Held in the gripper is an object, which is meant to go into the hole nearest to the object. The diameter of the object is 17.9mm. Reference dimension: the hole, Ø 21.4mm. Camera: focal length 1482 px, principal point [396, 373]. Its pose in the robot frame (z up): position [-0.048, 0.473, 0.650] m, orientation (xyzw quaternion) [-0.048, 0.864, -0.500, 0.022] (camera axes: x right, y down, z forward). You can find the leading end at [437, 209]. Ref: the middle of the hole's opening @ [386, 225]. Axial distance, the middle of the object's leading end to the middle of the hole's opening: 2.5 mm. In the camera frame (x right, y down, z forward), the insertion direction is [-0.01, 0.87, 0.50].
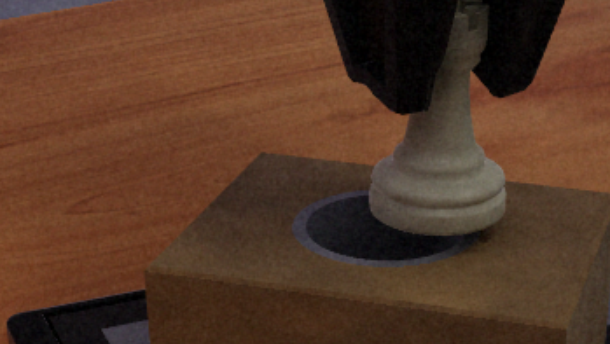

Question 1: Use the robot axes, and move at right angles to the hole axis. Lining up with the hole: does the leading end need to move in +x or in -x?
+x

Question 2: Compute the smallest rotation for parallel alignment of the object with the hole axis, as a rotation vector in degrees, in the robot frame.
[0, 0, 0]

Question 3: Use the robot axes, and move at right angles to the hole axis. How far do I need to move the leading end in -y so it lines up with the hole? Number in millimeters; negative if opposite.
-1

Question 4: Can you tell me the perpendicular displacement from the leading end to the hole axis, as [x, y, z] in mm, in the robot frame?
[6.7, 0.7, 0.0]

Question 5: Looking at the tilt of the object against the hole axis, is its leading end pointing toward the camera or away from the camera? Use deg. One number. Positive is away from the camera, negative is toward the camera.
0

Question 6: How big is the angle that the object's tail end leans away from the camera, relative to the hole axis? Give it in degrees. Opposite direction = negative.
0

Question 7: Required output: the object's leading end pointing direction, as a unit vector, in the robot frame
[0.00, 0.01, -1.00]

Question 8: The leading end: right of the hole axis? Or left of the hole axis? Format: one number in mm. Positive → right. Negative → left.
7

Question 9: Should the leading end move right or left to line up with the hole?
left

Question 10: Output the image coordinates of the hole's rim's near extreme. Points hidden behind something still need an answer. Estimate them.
[384, 260]

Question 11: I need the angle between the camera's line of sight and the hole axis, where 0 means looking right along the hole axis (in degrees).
66 deg

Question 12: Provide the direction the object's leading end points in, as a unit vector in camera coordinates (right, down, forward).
[-0.02, 0.87, 0.49]

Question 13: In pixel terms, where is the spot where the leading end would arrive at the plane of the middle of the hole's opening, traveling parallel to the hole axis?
[436, 226]

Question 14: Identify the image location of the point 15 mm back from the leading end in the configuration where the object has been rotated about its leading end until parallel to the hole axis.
[440, 100]

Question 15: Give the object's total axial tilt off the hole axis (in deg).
0 deg
